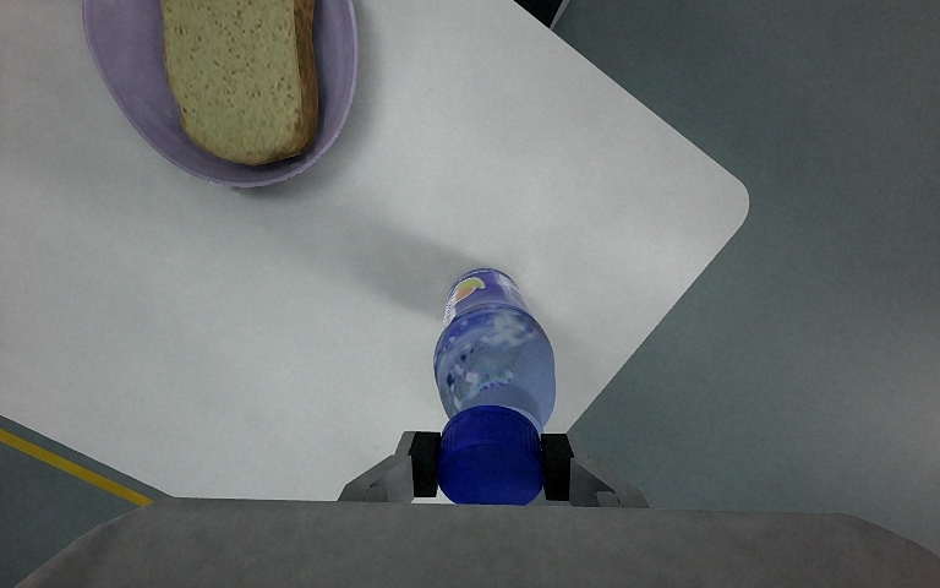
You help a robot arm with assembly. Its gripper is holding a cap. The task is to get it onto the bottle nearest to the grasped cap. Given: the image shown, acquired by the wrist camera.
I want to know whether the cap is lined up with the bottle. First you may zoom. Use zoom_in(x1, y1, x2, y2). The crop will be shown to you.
zoom_in(400, 370, 580, 550)
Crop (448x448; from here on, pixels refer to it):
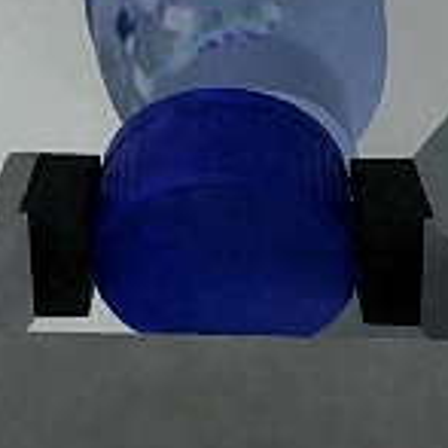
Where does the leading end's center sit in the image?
(223, 179)
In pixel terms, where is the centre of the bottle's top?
(260, 177)
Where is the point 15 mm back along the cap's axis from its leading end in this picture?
(224, 260)
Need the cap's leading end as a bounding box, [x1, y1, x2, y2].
[102, 86, 347, 263]
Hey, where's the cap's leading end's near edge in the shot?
(211, 86)
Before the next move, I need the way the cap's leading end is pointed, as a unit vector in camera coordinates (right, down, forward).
[0.04, -0.44, 0.90]
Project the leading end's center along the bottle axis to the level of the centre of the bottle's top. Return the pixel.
(222, 163)
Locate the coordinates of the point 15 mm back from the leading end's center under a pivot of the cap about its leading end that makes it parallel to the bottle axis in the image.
(229, 246)
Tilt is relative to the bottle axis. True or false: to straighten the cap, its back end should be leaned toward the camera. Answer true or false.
true
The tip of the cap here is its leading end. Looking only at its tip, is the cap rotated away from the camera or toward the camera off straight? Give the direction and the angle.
Toward the camera, 10°
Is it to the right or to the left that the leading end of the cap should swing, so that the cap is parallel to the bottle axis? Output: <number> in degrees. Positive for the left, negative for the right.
3
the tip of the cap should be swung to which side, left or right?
left
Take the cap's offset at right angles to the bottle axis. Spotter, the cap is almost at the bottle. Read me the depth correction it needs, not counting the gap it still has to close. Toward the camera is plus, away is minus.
-3.4 mm
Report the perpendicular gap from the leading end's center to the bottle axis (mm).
7.0 mm
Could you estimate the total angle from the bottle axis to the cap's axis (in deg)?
11°
